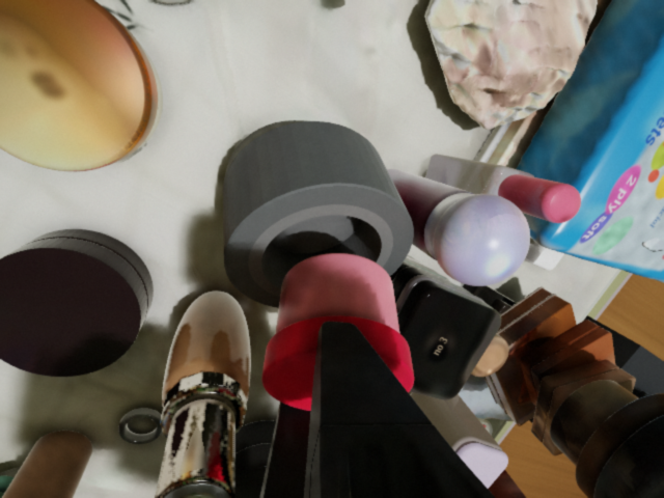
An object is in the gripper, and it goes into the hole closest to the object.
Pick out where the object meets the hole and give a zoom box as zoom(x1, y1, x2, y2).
zoom(190, 120, 460, 390)
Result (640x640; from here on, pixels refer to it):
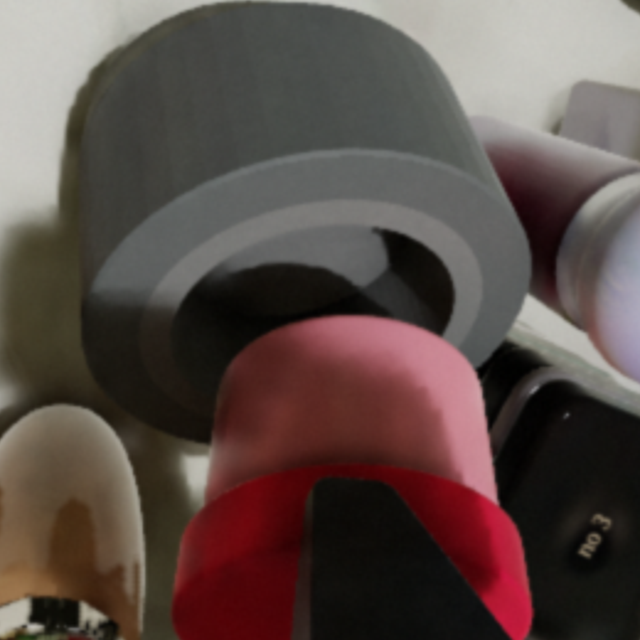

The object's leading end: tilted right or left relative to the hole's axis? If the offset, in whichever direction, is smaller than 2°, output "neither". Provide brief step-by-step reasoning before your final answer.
Leading end at [349, 401]
10 mm back along its center line: [349, 445]
If it were straight, that would be at [361, 446]
The difference has a component of 11.1 px left
At about 5.55 px/mm, that's 11.1 / 5.55 = 2.0 mm
Its rear end leans asin(2.0 / 10) = 12° that way, so its leading end points right
Answer: right

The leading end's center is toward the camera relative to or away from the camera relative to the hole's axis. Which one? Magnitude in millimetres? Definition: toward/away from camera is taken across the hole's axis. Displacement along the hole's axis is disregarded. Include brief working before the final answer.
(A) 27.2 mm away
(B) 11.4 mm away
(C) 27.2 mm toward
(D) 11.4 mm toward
Leading end at [349, 401], hole at [315, 329]
Gap along the axis ≈ 9.7 mm
Pushed straight in, it lands at [338, 360]
Its miss has a component of 35.7 px away from the camera
Scale that way ≈ 3.12 px/mm
Offset = 35.7 / 3.12 = 11.4 mm
Answer: B

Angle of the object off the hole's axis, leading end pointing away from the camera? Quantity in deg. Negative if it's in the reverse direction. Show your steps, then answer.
If it were straight, the object would be seen about 58° from end-on
It's seen about 52° from end-on
Its rear end leans 58 - 52 = 6° toward the camera, so its leading end points away from the camera
Answer: +6
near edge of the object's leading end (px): [330, 311]
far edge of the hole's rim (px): [336, 404]
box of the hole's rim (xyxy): [169, 224, 454, 411]
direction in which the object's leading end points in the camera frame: [0.01, -0.72, 0.70]
